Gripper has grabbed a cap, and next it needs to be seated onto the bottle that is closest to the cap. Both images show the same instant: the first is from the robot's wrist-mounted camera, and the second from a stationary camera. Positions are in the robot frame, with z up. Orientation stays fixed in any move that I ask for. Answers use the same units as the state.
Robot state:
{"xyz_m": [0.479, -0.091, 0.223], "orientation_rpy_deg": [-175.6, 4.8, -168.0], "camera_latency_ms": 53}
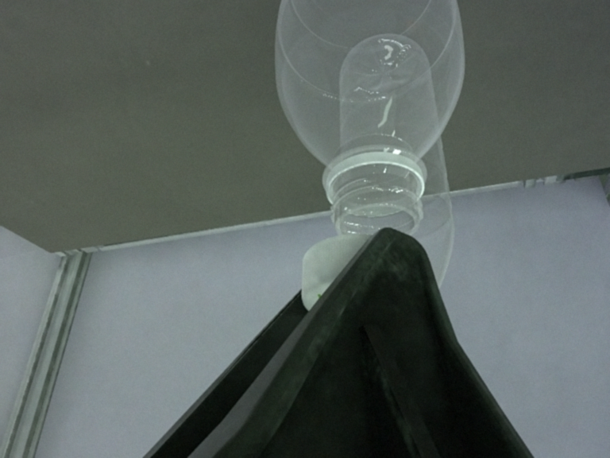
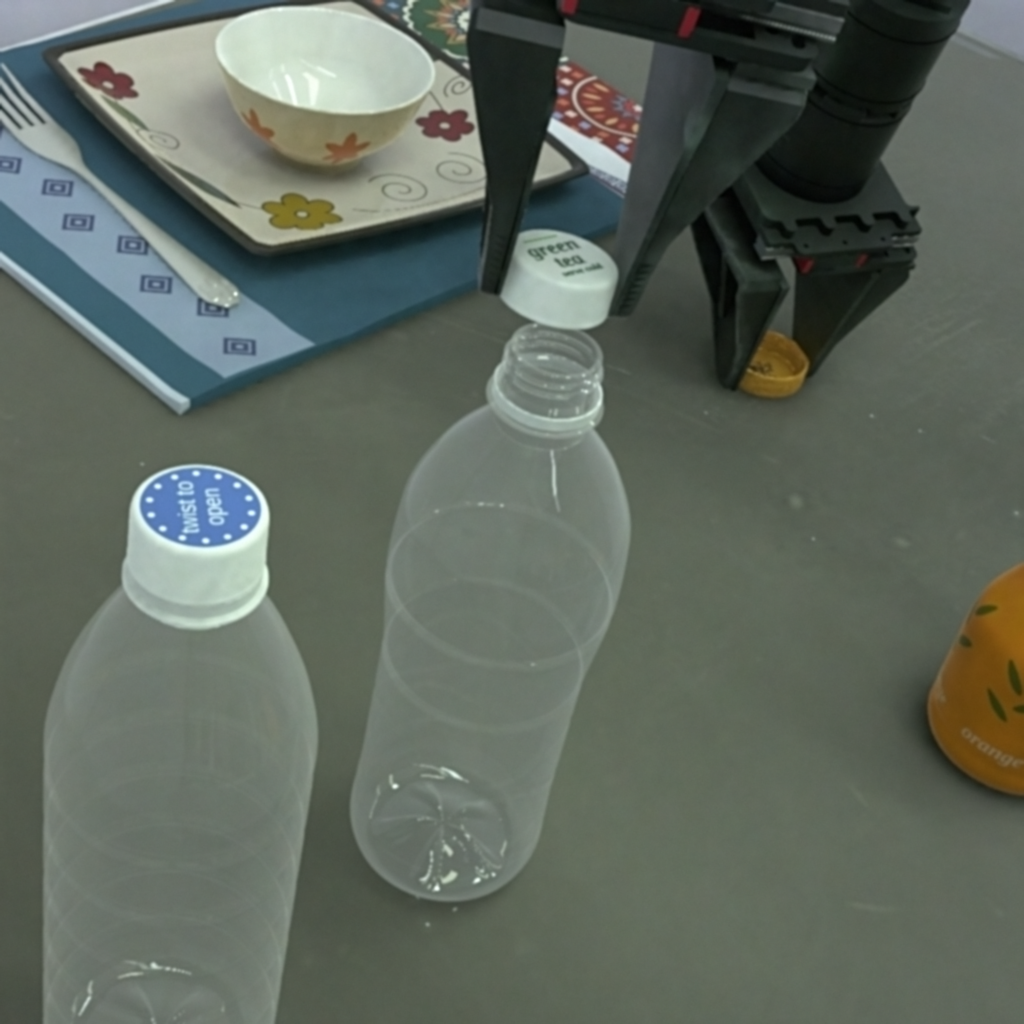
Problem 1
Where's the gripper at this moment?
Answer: [0.479, -0.091, 0.223]
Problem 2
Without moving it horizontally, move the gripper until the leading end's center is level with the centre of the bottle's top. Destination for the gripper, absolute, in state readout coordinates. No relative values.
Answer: [0.479, -0.091, 0.211]
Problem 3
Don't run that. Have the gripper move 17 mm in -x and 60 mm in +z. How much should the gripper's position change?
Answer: [-0.017, 0.000, 0.060]
